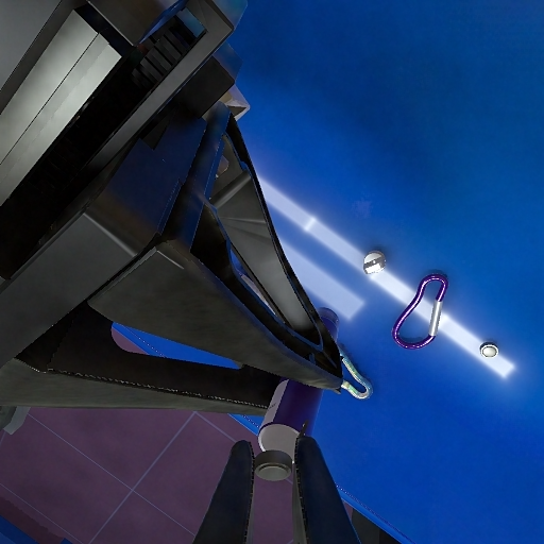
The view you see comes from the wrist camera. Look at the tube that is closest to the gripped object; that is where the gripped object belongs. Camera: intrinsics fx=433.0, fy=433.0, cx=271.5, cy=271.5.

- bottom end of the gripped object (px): (273, 459)
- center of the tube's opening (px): (282, 444)
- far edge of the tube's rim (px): (277, 458)
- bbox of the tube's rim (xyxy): [261, 426, 304, 461]
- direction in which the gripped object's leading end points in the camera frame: [0.02, -0.61, 0.79]
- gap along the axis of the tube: 0.0048 m
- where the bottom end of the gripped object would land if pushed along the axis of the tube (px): (278, 443)

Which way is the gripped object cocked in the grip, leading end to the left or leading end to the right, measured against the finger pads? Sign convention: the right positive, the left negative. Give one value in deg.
0

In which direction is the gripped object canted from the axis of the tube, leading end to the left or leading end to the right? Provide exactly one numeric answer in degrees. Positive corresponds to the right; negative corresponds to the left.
-18

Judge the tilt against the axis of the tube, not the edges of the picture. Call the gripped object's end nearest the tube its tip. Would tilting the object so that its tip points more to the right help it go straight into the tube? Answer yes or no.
yes

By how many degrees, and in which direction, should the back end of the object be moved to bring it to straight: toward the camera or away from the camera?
10°, toward the camera

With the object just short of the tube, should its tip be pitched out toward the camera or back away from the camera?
Back away from the camera

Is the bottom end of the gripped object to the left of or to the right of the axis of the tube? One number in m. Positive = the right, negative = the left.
-0.0008

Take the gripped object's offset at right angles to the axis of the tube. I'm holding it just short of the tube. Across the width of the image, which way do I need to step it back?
To the right.
